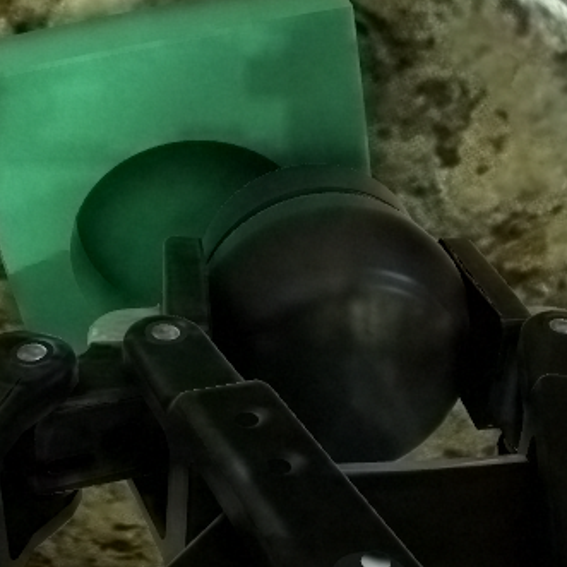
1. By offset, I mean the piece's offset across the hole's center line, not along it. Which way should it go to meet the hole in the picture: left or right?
Left
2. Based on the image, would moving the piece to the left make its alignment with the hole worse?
No
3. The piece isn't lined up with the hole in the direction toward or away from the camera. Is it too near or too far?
Too far
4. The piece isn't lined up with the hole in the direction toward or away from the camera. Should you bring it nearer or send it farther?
Nearer
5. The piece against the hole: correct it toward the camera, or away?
toward the camera
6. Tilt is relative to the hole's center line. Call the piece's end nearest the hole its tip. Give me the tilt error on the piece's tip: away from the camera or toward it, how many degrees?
Away from the camera, 5°
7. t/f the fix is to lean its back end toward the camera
false
